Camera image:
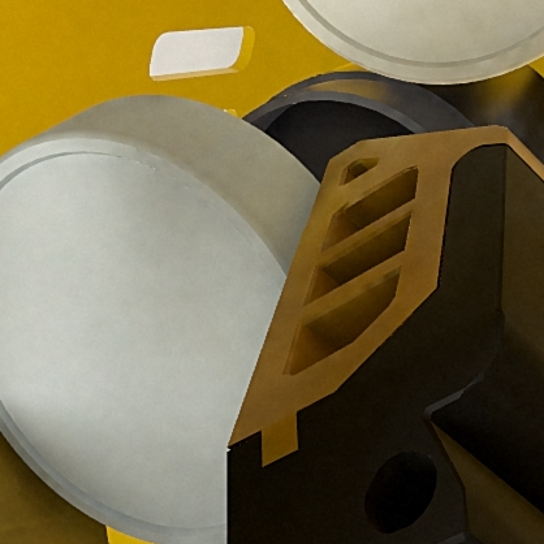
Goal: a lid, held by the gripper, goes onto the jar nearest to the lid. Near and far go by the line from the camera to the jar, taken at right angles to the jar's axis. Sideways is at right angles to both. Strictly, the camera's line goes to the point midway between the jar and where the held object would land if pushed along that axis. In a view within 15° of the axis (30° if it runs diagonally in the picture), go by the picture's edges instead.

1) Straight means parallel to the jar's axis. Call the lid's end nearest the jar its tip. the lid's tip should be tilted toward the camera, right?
no

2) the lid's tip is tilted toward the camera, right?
yes

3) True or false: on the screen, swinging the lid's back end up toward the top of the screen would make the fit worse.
False

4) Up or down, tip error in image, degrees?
Up 6°

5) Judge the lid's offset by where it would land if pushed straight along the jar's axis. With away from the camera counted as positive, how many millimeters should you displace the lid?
-3 mm

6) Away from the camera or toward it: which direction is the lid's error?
Away from the camera.

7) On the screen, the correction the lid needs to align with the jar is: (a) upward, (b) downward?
(b) downward

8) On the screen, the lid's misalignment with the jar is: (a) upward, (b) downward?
(a) upward

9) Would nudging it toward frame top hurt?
Yes
